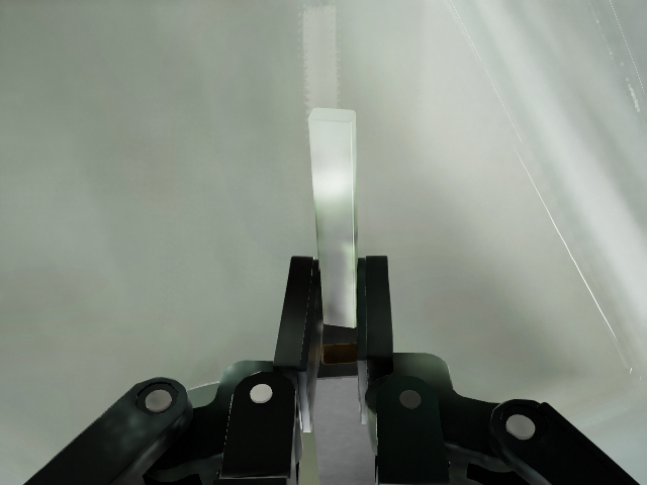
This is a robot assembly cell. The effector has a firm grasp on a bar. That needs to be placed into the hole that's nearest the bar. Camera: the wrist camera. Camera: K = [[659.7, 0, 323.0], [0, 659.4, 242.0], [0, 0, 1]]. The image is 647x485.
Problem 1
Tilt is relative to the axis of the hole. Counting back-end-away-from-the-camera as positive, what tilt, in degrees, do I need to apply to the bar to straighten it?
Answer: 2 degrees
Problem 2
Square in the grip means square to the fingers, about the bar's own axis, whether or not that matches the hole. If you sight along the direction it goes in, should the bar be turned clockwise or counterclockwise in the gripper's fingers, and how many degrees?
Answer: Counterclockwise, 11 degrees
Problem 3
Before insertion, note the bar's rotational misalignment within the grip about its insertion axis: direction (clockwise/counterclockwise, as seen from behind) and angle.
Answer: Clockwise, 11°
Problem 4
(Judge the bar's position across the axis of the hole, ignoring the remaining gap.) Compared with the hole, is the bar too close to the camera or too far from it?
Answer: Too far
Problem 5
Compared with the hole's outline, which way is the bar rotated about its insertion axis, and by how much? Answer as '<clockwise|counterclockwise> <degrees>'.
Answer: clockwise 15
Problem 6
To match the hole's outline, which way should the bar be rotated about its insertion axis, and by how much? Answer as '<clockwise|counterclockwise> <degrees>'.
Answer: counterclockwise 15
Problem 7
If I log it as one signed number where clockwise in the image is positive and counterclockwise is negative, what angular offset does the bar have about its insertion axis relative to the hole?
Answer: 15°
